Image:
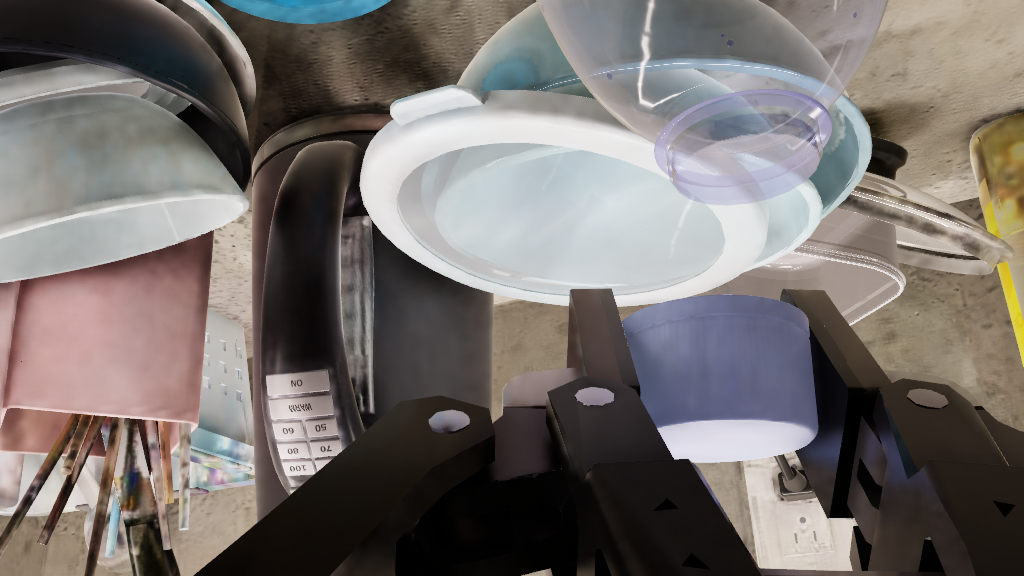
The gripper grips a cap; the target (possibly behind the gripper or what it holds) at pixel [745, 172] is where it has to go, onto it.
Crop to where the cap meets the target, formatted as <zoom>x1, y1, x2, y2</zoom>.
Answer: <zoom>350, 0, 920, 570</zoom>
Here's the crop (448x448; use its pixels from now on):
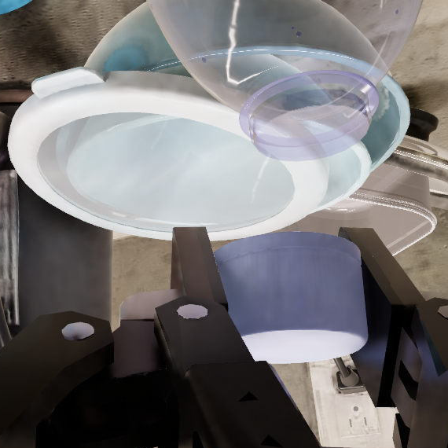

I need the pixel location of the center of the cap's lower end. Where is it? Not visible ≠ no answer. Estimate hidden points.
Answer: (283, 258)

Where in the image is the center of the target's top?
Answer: (310, 135)

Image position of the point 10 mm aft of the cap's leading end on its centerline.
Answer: (286, 306)

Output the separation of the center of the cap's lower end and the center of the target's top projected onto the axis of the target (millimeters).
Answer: 30 mm

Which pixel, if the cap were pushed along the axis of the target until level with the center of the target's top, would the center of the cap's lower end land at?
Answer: (265, 131)

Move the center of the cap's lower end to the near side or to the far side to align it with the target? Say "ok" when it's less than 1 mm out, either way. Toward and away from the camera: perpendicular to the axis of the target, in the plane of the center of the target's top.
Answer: far side

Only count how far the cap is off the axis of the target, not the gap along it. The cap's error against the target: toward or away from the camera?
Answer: Toward

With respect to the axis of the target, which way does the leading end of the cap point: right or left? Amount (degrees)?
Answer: right, 3°

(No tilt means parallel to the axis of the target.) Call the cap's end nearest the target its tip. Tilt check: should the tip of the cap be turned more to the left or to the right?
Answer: left

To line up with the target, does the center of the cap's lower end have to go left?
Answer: no

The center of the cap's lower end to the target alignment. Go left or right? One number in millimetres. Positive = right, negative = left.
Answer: 9
